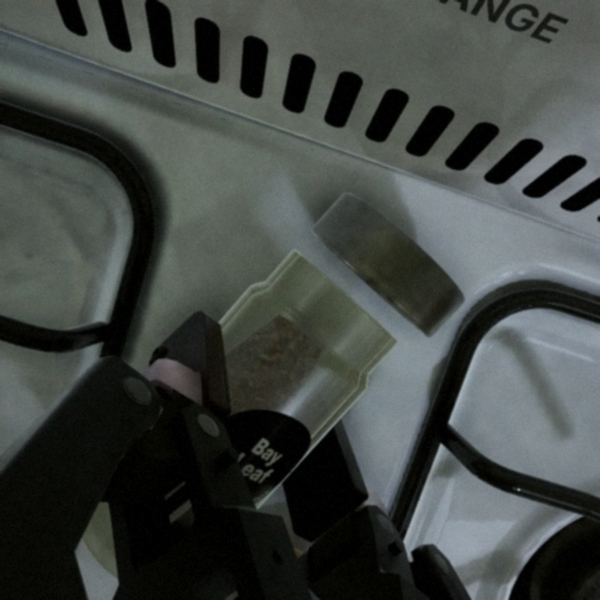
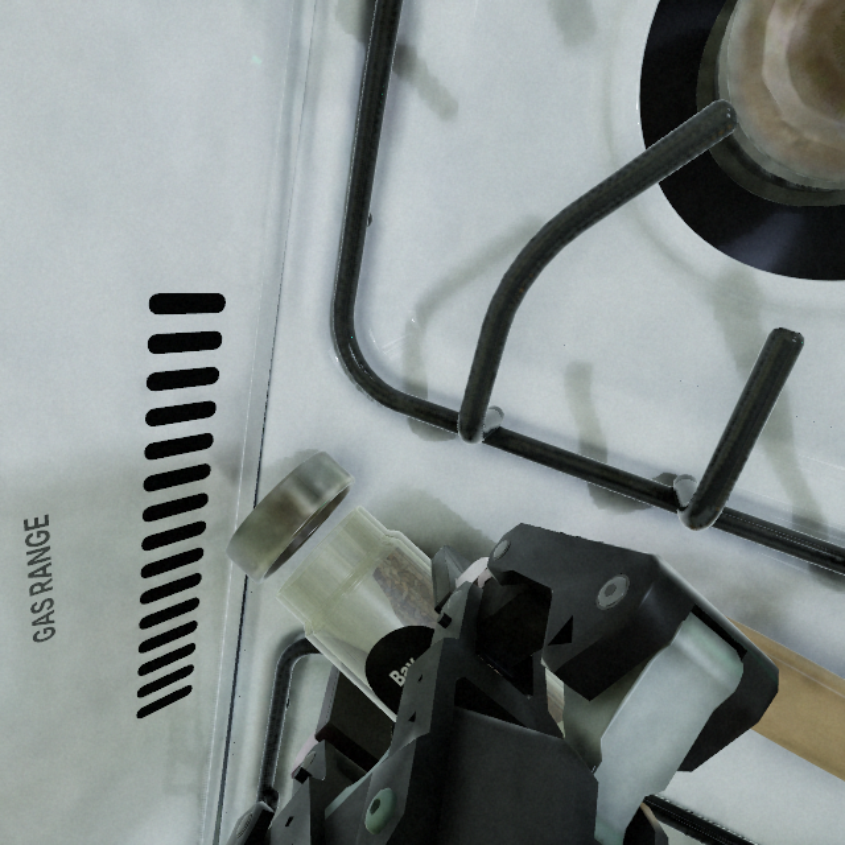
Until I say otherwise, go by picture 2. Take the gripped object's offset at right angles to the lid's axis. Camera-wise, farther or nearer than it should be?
Farther

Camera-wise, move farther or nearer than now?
Nearer

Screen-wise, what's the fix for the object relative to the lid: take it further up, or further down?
Take it further up on the screen.
